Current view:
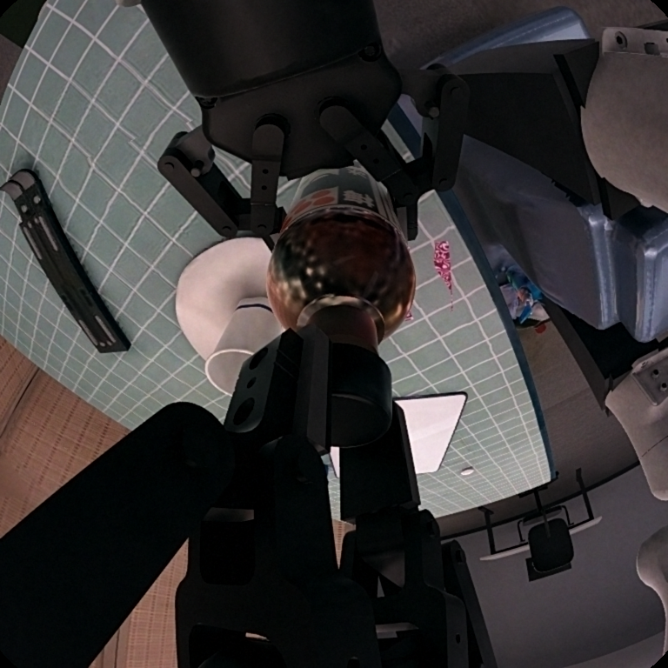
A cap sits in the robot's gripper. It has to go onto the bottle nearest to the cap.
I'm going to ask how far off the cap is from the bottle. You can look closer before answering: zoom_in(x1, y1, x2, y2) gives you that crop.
zoom_in(260, 280, 410, 430)
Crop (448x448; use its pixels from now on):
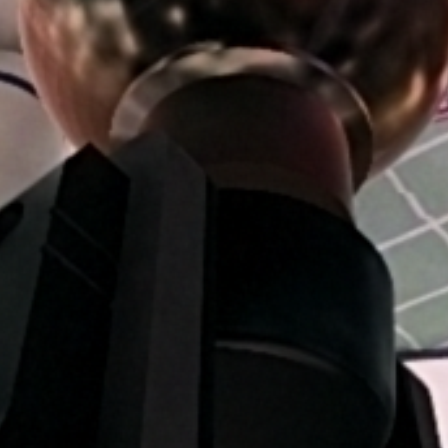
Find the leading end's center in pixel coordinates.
(243, 295)
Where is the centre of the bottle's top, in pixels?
(240, 248)
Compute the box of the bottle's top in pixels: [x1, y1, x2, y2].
[122, 162, 357, 319]
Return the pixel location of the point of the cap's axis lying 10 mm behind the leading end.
(234, 375)
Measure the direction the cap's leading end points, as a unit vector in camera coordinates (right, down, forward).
[0.10, -0.67, 0.74]
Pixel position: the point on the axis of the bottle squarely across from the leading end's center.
(239, 294)
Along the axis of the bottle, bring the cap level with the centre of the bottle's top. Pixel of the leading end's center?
(243, 249)
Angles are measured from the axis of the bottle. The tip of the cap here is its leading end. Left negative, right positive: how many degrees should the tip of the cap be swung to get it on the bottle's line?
-5°
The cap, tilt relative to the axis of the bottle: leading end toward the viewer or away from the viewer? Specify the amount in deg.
1 degree away
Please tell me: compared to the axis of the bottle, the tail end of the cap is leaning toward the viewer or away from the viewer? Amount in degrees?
1 degree toward
